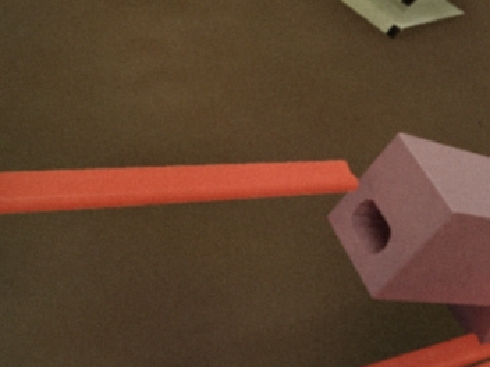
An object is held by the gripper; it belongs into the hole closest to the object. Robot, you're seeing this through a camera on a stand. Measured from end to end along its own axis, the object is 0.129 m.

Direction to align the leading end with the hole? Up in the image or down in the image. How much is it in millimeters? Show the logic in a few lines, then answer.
Leading end at (348, 175), hole at (370, 226)
Gap along the axis ≈ 9.8 mm
Pushed straight in, it lands at (384, 183)
Its miss has a component of 45.0 px up in the image
Scale that way ≈ 5.38 px/mm
Offset = 45.0 / 5.38 = 8.4 mm
Answer: 8.4 mm down

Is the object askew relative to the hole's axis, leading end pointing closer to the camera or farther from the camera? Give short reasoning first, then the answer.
If it were straight, the object would be seen about 44° from end-on
It's seen about 52° from end-on
Its rear end leans 52 - 44 = 8° farther from the camera, so its leading end points closer to the camera
Answer: closer

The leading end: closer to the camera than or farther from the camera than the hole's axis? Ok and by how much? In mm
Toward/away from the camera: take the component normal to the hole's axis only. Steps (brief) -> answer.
Leading end at (348, 175), hole at (370, 226)
Gap along the axis ≈ 9.8 mm
Pushed straight in, it lands at (384, 183)
Its miss has a component of 6.6 px closer to the camera
Scale that way ≈ 4.02 px/mm
Offset = 6.6 / 4.02 = 1.6 mm
Answer: 1.6 mm closer

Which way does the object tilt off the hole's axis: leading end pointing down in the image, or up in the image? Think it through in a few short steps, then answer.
Leading end at (348, 175)
50 mm back along its center line: (69, 189)
If it were straight, that would be at (96, 123)
The difference has a component of 70.3 px down in the image
At about 7.23 px/mm, that's 70.3 / 7.23 = 9.7 mm
Its rear end leans asin(9.7 / 50) = 11° that way, so its leading end points up in the image
Answer: up
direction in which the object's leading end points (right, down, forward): [0.83, 0.02, 0.56]
